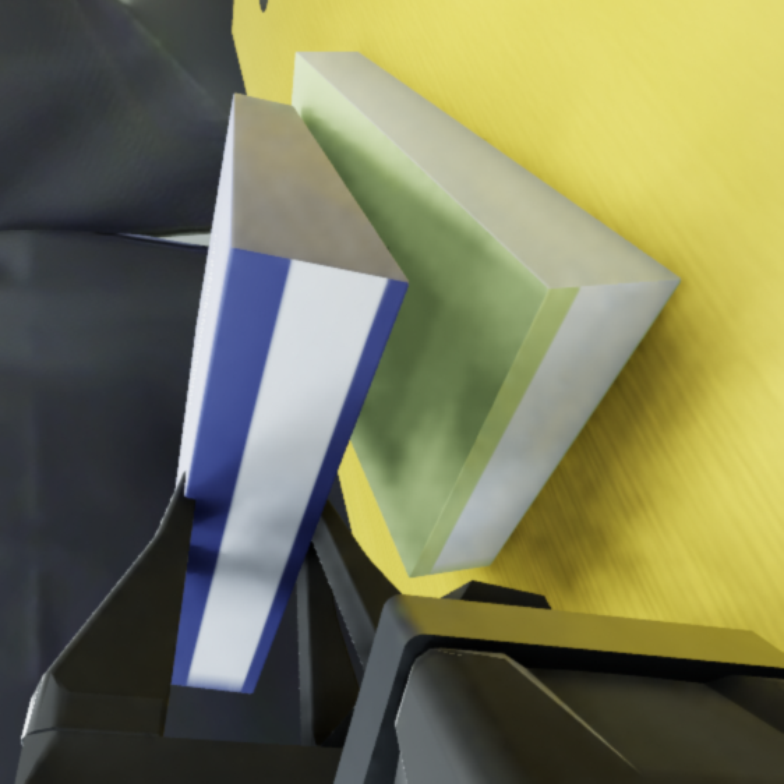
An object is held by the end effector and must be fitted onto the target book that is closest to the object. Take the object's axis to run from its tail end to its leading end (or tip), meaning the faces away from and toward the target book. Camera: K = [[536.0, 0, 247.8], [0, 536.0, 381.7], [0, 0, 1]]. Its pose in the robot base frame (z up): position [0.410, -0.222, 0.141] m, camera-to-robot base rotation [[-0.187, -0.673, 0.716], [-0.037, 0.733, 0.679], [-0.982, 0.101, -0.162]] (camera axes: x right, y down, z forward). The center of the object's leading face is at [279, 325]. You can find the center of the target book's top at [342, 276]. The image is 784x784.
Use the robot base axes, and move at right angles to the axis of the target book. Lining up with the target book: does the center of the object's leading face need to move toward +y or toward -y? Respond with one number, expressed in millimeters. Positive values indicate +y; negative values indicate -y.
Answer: -1
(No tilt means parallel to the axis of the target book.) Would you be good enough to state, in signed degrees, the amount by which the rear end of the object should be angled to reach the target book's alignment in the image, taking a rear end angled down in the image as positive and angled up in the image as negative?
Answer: +14°
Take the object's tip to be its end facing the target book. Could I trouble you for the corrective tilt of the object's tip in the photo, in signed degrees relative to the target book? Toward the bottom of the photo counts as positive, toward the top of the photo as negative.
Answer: -14°
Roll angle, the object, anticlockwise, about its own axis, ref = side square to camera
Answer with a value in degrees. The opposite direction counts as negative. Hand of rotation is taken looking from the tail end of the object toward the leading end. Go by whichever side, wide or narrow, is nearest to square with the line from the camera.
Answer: -27
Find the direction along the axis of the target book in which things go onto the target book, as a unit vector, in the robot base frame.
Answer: [0.00, 0.00, -1.00]
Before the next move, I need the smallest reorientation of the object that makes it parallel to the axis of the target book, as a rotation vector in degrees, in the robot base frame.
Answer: [-9, -11, 0]
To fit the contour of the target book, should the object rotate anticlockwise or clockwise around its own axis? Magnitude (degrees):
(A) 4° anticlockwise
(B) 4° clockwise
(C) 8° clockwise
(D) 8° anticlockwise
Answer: C
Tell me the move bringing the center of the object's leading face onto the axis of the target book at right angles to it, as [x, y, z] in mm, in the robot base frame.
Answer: [36.8, -0.5, 0.0]
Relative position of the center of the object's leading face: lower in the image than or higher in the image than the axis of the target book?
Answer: lower
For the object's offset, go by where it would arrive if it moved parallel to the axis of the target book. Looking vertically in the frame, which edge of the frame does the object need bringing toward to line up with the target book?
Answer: The top edge
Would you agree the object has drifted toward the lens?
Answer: Yes
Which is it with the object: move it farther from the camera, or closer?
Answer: Move it farther from the camera, 30 mm.
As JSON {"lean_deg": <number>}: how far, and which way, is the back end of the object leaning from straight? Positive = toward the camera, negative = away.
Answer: {"lean_deg": -4}
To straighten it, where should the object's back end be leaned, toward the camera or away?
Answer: It should be leaned toward the camera.
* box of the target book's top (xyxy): [276, 50, 551, 579]
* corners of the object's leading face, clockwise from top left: [294, 105], [417, 287], [254, 693], [244, 334]
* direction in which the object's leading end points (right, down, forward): [0.98, 0.15, 0.12]
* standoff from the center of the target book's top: 43 mm
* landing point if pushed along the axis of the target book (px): [366, 317]
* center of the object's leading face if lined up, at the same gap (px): [263, 282]
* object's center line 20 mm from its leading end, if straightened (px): [237, 329]
